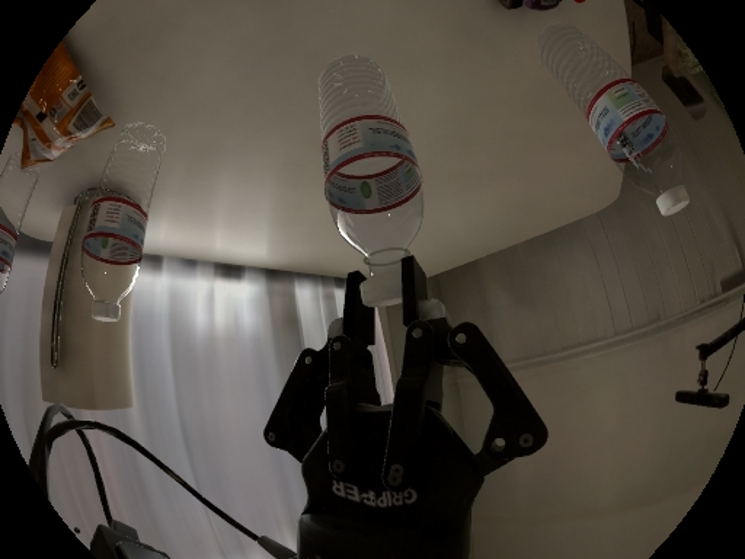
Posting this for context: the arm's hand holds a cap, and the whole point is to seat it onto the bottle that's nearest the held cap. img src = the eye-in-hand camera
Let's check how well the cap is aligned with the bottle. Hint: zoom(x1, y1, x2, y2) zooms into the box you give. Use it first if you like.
zoom(300, 200, 450, 350)
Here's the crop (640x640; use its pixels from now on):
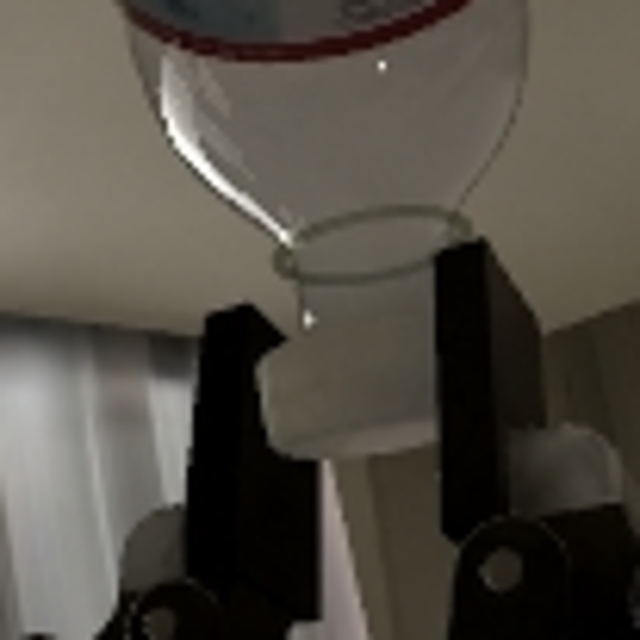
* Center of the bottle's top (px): [386, 321]
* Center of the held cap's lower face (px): [365, 350]
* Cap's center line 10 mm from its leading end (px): [377, 425]
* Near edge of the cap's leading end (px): [358, 321]
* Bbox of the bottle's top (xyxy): [303, 292, 468, 346]
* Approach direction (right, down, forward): [-0.15, -0.95, 0.27]
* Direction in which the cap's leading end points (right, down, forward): [-0.15, -0.96, 0.25]
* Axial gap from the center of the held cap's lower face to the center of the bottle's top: 5 mm
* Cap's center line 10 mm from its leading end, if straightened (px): [377, 425]
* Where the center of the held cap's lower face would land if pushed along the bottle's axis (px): [359, 316]

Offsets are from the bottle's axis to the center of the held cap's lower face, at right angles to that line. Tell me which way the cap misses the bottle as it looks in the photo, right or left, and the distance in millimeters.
Left, 3 millimeters

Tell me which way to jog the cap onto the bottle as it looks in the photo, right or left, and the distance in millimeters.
Right, 3 millimeters

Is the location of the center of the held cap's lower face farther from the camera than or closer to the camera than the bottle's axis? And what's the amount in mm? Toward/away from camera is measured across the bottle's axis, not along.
Hard to tell from this view: somewhere between 12 mm closer and 1 mm farther. I'd look again from closer, or from another side.

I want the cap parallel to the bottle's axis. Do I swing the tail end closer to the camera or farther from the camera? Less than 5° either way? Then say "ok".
ok

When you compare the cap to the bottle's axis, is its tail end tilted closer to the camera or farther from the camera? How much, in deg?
Farther, 1°
